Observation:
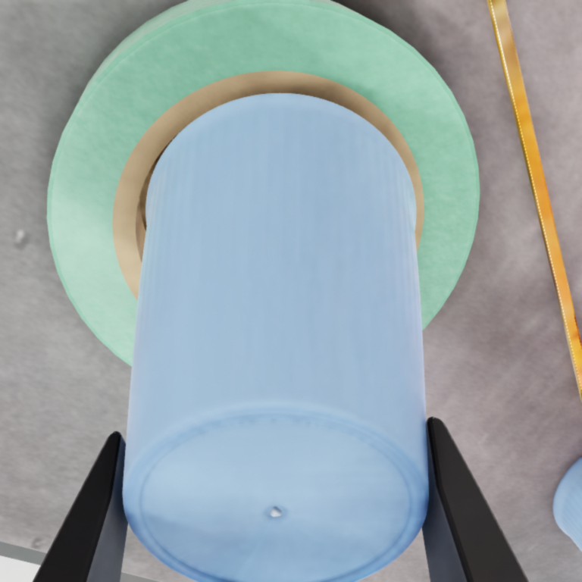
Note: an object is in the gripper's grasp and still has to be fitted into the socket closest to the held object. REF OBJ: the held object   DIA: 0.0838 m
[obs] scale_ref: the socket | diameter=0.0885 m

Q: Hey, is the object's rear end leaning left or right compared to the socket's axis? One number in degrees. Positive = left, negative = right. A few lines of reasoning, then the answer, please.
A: Leading end at (281, 223)
50 mm back along its center line: (279, 323)
If it were straight, that would be at (309, 302)
The difference has a component of 34.8 px left
At about 3.99 px/mm, that's 34.8 / 3.99 = 8.7 mm
Its rear end leans asin(8.7 / 50) = 10° that way, so its leading end points right
=> 10
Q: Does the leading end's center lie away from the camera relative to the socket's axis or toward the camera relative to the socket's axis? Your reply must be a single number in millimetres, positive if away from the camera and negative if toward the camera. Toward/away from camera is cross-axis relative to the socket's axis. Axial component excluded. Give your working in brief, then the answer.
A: Leading end at (281, 223), socket at (273, 231)
Gap along the axis ≈ 9.1 mm
Pushed straight in, it lands at (277, 212)
Its miss has a component of 16.9 px toward the camera
Scale that way ≈ 2.8 px/mm
Offset = 16.9 / 2.8 = 6.0 mm
=> -6.0
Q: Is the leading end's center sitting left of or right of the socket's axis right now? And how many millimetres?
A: right, 3.2 mm
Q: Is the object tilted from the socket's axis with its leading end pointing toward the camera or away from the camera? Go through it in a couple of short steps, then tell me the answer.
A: Leading end at (281, 223)
50 mm back along its center line: (279, 323)
If it were straight, that would be at (309, 302)
The difference has a component of 11.6 px away from the camera
At about 3.38 px/mm, that's 11.6 / 3.38 = 3.4 mm
Its rear end leans asin(3.4 / 50) = 4° that way, so its leading end points toward the camera
=> toward
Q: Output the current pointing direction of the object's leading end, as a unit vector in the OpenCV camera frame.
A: [0.00, -0.58, 0.81]
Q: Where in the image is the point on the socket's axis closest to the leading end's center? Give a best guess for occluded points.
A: (276, 243)
